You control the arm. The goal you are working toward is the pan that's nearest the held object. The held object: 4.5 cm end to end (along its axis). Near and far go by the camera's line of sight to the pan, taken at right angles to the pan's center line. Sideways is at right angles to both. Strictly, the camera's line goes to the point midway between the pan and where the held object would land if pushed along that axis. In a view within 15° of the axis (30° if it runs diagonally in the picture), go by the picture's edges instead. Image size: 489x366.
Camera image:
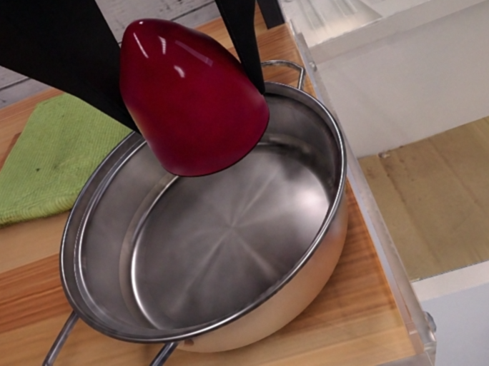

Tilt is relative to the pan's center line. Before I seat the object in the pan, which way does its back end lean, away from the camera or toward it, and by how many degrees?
Toward the camera, by 4 degrees.

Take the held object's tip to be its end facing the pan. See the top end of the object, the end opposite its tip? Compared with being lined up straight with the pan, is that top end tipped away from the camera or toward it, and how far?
Toward the camera, 4 degrees.

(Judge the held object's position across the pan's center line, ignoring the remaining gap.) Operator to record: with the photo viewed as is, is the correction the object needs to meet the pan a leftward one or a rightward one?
Leftward

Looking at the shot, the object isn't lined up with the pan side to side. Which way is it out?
Right

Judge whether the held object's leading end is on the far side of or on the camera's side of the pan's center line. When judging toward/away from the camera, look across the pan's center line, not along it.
Far side

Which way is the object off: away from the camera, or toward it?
away

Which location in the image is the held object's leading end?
[212, 129]

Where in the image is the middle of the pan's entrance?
[194, 178]

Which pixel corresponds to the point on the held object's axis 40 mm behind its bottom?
[150, 33]

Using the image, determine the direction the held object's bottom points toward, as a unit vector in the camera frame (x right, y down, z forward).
[0.31, 0.59, 0.74]

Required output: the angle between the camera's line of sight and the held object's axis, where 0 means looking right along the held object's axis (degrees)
51 deg

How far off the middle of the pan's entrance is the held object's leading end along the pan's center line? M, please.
0.0023 m

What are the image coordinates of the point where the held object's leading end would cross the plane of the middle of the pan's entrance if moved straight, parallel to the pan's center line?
[215, 134]
